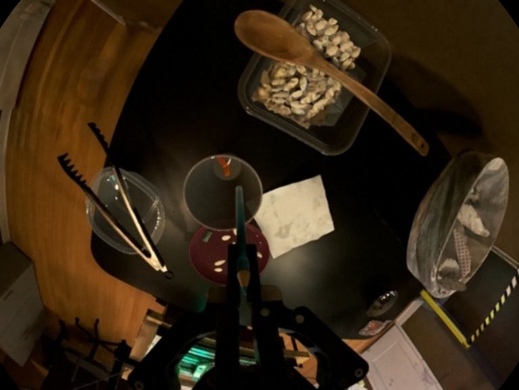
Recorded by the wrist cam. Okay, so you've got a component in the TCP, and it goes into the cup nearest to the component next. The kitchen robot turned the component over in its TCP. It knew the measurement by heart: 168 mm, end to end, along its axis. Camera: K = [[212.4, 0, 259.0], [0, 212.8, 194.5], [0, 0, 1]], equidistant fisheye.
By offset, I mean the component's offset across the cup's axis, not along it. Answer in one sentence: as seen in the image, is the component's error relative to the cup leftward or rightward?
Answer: Its error is rightward.
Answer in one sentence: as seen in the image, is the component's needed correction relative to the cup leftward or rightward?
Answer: Its needed correction is leftward.
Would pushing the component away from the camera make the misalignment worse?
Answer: No
